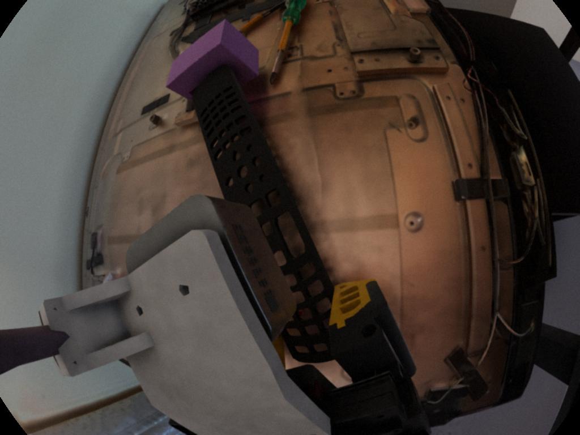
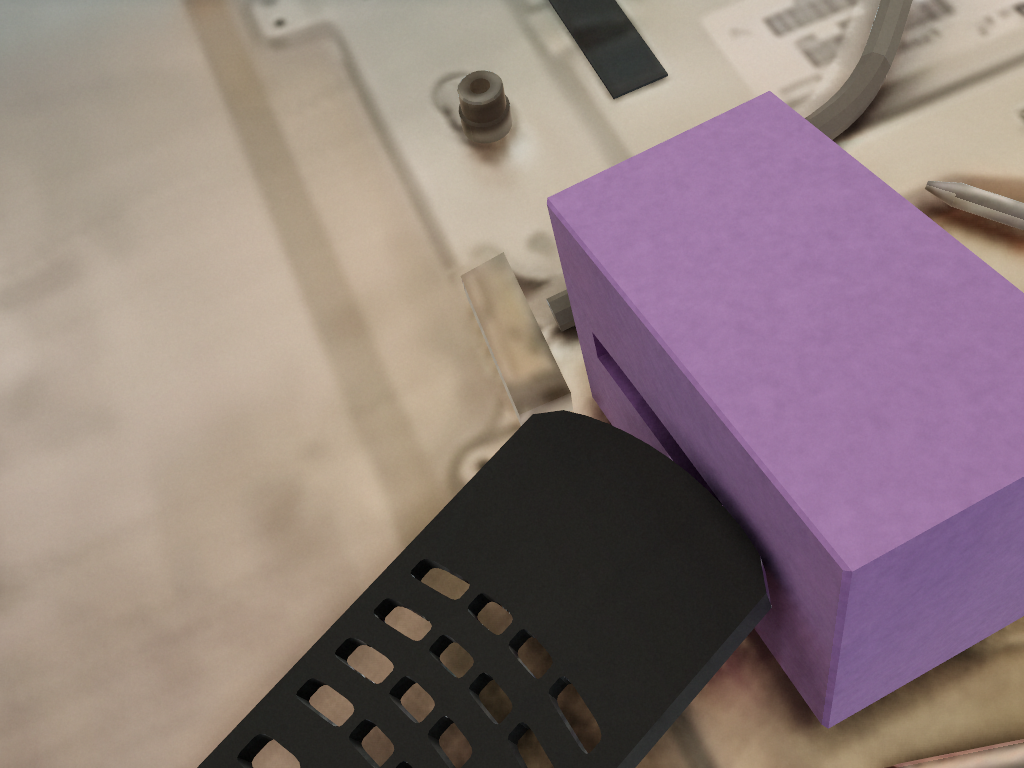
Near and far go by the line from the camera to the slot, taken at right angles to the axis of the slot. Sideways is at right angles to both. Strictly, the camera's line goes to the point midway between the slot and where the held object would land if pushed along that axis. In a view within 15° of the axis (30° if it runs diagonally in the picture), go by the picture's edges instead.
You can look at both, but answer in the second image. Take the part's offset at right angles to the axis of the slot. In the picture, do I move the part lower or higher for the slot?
Move it higher in the picture.
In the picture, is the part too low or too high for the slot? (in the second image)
It's too low in the picture.
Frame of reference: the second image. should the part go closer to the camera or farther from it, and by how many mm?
farther from the camera, 10 mm
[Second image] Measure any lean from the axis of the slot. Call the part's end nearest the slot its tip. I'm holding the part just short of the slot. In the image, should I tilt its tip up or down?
Down
